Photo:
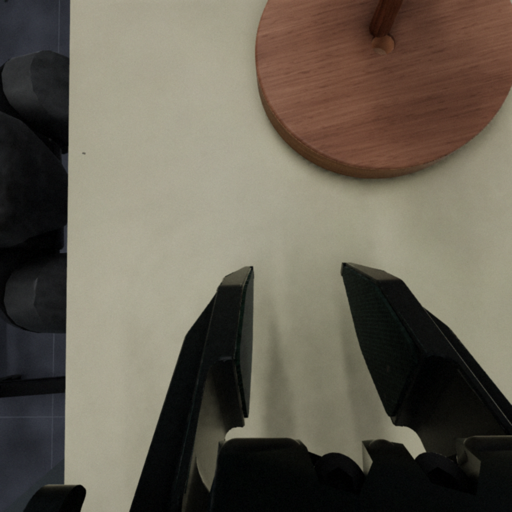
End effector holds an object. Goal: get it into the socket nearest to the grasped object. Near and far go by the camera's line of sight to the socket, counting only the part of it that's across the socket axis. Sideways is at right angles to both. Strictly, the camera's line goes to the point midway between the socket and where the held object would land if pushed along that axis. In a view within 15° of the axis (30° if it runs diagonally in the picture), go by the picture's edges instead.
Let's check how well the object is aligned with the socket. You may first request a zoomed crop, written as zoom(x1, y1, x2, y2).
zoom(350, 0, 450, 100)
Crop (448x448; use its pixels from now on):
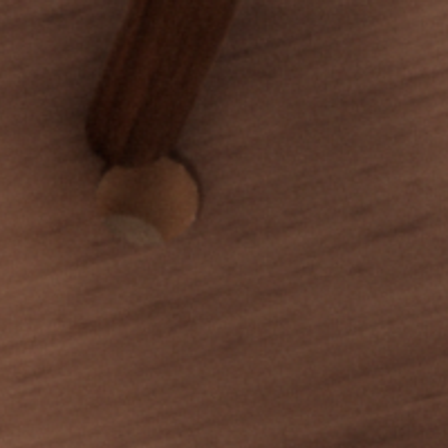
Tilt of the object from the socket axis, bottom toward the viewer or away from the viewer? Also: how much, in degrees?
Toward, 1 deg
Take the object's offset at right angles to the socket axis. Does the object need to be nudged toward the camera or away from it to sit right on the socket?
Toward it
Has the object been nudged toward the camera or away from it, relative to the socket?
Away from it
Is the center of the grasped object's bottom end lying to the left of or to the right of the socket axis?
Left
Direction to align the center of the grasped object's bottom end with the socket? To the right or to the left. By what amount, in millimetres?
Right, 5 mm
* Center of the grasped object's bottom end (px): (131, 128)
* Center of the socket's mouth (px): (149, 194)
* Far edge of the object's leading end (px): (149, 87)
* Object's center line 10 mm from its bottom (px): (164, 47)
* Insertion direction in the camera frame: [0.07, 0.07, 0.99]
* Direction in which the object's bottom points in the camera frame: [0.07, 0.10, 0.99]
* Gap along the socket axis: 0 mm
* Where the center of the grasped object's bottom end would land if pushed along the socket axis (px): (130, 130)
